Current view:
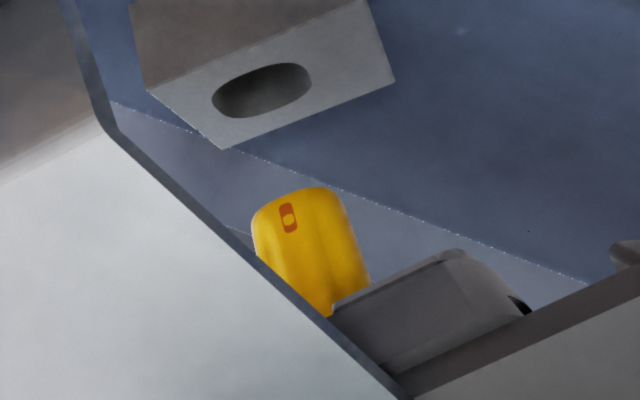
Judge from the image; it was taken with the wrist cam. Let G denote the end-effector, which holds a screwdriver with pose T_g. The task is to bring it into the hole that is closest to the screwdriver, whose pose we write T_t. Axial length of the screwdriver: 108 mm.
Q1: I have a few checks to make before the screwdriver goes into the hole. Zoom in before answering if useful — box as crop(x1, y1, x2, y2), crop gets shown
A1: crop(20, 0, 380, 360)
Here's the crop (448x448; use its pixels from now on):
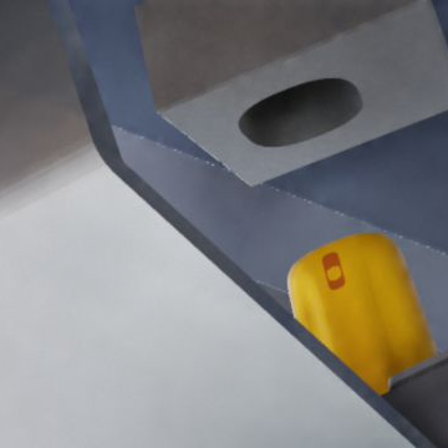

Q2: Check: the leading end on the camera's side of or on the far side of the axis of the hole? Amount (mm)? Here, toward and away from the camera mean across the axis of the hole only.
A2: far side, 14 mm

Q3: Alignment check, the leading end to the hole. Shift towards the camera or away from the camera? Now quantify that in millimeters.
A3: towards, 14 mm

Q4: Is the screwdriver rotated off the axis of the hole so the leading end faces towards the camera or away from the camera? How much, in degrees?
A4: away, 12.5°
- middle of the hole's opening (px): (302, 114)
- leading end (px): (342, 259)
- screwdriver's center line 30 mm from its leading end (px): (376, 375)
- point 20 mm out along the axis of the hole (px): (323, 192)
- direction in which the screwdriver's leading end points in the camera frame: [-0.26, -0.81, 0.52]
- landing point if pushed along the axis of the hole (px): (310, 142)
